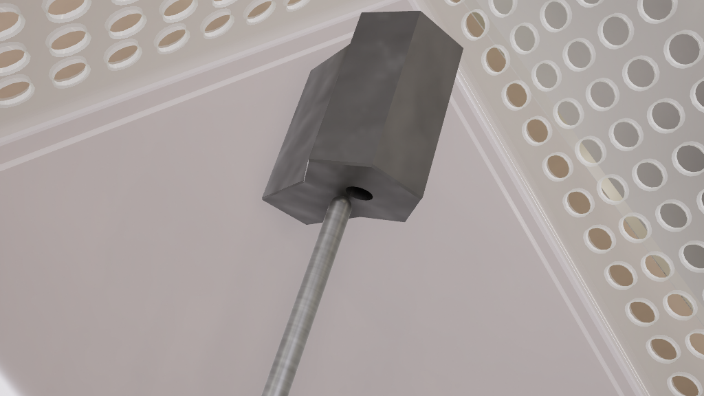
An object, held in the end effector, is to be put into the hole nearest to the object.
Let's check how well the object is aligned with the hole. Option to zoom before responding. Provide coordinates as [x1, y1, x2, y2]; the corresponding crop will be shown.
[270, 170, 410, 310]
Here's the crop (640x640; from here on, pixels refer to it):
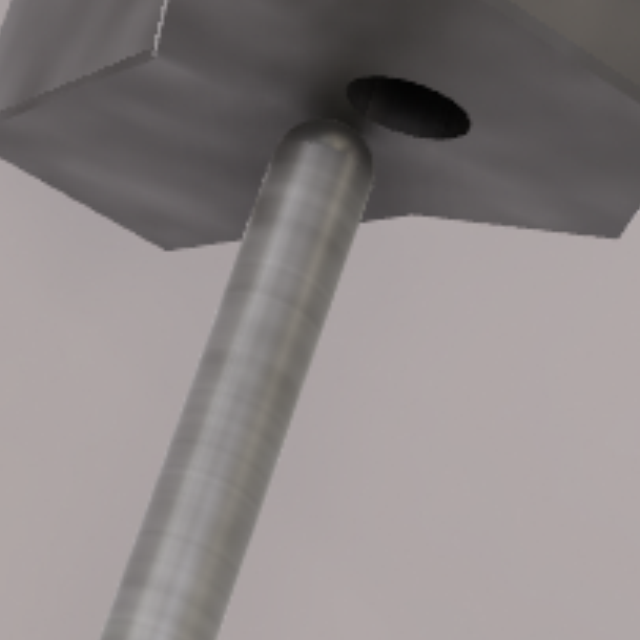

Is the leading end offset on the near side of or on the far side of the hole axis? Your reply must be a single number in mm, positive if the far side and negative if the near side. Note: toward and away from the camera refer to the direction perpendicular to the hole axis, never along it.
+4.3

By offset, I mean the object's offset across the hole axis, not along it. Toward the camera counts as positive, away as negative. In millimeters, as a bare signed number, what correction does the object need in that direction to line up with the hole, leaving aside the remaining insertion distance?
4.3

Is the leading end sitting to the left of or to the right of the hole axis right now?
left

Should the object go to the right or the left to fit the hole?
It should go to the right.

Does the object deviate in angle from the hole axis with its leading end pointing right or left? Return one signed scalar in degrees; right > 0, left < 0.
+1.0

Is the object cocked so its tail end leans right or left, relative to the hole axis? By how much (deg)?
left, 1.0 degrees
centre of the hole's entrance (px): [408, 108]
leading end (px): [338, 125]
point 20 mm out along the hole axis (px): [282, 503]
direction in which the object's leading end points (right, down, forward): [0.30, -0.87, 0.40]
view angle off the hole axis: 66.3 degrees

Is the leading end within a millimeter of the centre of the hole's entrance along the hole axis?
yes
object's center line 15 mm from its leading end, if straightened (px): [244, 409]
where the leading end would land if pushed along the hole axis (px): [338, 123]
